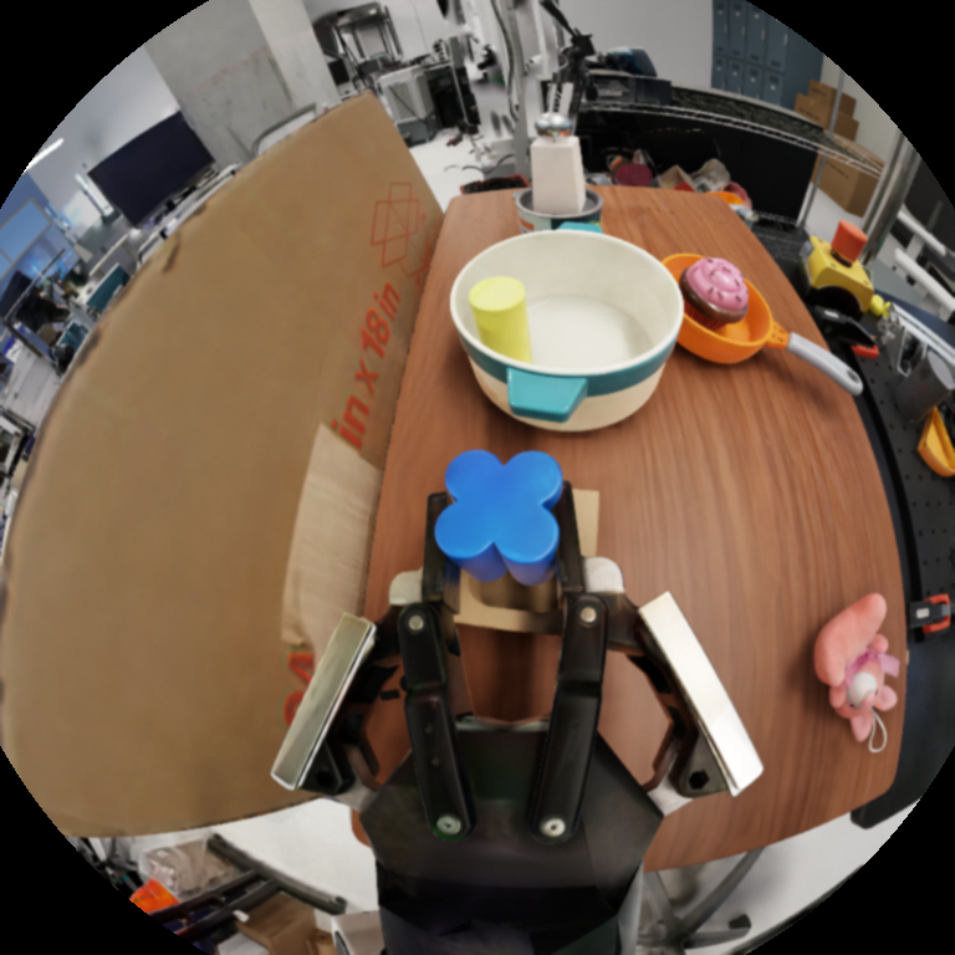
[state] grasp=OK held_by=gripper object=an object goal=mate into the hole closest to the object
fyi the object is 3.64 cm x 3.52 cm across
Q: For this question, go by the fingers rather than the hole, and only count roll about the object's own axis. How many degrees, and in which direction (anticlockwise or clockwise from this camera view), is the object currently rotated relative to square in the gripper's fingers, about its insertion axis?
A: 8.8°, clockwise

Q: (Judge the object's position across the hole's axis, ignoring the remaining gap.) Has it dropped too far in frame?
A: No

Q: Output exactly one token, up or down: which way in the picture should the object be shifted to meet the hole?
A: down

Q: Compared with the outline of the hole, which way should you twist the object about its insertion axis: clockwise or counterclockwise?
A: Twist it clockwise.

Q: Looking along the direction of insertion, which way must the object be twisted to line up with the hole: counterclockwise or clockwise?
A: clockwise

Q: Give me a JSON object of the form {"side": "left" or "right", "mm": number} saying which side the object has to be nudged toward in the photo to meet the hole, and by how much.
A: {"side": "right", "mm": 2}

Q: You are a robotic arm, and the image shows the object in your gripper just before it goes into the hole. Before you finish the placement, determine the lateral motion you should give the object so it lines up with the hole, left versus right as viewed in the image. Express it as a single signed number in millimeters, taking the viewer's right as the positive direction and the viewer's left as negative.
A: +2 mm

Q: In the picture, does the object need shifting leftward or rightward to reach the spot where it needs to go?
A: It needs shifting rightward.
